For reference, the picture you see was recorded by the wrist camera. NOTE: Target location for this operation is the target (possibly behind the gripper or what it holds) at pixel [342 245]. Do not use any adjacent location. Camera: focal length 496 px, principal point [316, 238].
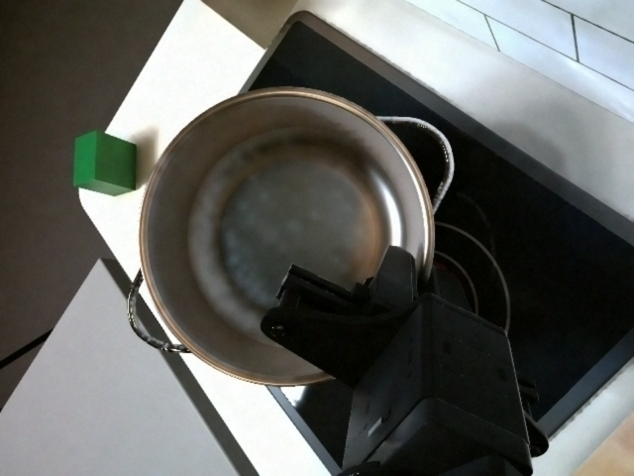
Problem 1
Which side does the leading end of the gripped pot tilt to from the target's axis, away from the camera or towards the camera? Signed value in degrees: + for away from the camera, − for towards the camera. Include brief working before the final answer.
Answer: Leading end at [297, 237]
50 mm back along its center line: [283, 236]
If it were straight, that would be at [232, 220]
The difference has a component of 43.8 px towards the camera
At about 1.88 px/mm, that's 43.8 / 1.88 = 23.3 mm
Its back end leans asin(23.3 / 50) = 28° that way, so its leading end points away from the camera
=> 28

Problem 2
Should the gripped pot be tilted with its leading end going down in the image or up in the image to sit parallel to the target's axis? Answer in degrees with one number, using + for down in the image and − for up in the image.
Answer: 1

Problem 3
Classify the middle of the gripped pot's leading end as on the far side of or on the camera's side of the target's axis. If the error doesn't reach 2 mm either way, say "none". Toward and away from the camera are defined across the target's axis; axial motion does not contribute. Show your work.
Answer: Leading end at [297, 237], target at [342, 245]
Gap along the axis ≈ 40.9 mm
Pushed straight on, it lands at [336, 248]
Its miss has a component of 4.7 px away from the camera
Scale that way ≈ 1.51 px/mm
Offset = 4.7 / 1.51 = 3.1 mm
=> Far side
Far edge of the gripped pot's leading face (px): [209, 214]
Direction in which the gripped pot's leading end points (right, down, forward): [0.08, 0.01, 1.00]
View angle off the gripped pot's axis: 7°
